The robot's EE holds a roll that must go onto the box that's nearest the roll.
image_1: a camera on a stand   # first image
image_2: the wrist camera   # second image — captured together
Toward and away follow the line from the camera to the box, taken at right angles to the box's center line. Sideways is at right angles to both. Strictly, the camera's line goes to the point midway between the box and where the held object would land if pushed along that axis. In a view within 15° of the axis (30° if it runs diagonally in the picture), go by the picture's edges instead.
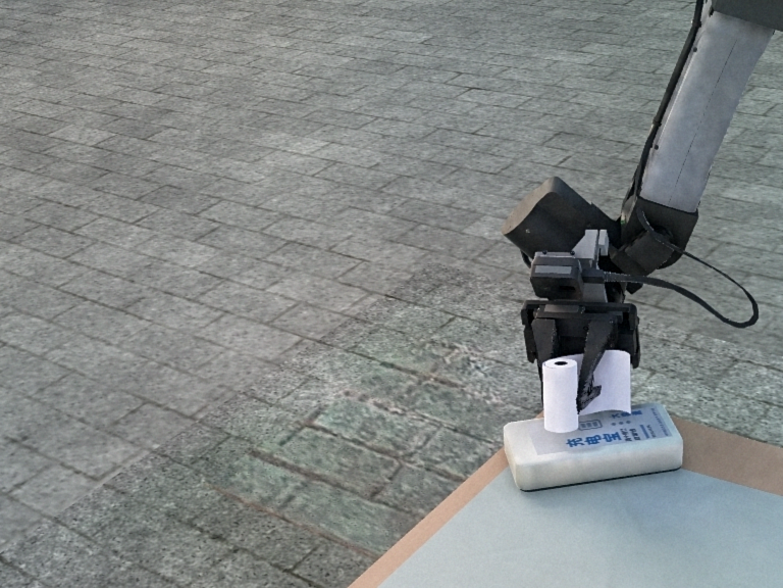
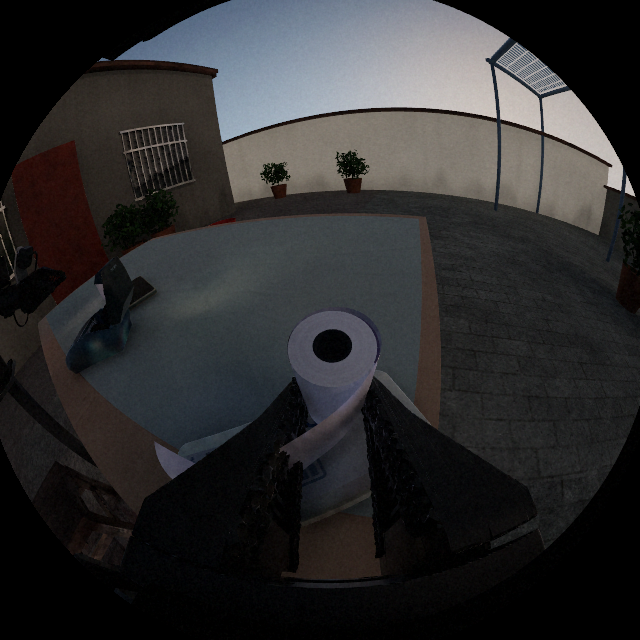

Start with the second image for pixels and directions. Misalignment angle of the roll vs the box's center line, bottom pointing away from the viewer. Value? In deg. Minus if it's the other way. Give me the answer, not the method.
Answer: 14
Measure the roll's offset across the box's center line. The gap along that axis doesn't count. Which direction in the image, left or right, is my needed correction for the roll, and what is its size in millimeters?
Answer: Left, 5.7 mm
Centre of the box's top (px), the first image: (591, 431)
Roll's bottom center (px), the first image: (585, 419)
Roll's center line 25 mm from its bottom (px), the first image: (584, 392)
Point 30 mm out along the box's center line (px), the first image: (591, 402)
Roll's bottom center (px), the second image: (302, 441)
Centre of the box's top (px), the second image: (297, 456)
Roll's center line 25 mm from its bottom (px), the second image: (293, 431)
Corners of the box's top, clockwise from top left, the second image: (176, 445), (380, 365), (444, 439), (191, 545)
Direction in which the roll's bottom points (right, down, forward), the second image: [0.06, 0.62, 0.78]
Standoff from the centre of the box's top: 13.7 mm
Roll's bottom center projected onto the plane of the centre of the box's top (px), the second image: (307, 451)
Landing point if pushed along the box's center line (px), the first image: (585, 433)
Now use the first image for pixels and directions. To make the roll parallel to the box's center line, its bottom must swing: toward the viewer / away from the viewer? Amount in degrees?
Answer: Away, 14°
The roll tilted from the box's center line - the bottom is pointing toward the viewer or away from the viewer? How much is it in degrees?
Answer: Toward, 14°
